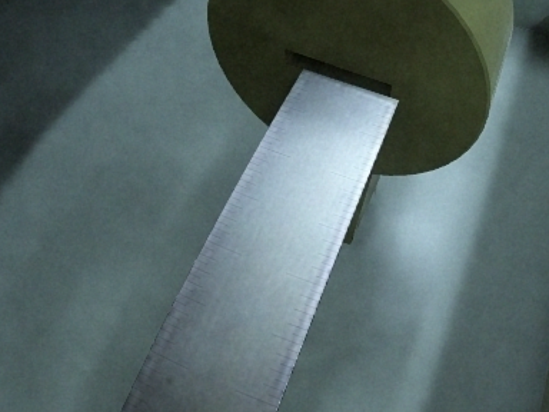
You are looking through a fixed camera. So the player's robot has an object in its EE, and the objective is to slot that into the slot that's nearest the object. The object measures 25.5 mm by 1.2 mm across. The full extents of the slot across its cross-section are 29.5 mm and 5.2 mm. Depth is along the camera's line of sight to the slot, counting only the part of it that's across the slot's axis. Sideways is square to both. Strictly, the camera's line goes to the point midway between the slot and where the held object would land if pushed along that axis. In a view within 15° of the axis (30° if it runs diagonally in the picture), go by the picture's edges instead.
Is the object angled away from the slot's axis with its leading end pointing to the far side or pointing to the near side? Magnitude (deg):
2 degrees to the near side
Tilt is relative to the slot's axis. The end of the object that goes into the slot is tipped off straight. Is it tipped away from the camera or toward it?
toward
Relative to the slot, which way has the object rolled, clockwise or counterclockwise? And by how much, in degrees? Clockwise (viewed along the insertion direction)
2 degrees clockwise
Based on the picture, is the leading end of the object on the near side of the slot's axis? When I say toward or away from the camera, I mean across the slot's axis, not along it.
Yes
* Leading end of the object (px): (350, 85)
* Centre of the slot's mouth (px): (336, 73)
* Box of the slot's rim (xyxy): [284, 48, 391, 99]
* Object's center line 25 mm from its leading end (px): (311, 164)
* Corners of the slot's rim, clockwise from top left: (284, 48), (391, 85), (389, 99), (285, 63)
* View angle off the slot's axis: 49 degrees
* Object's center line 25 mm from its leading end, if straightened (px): (307, 160)
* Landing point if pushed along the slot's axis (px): (355, 76)
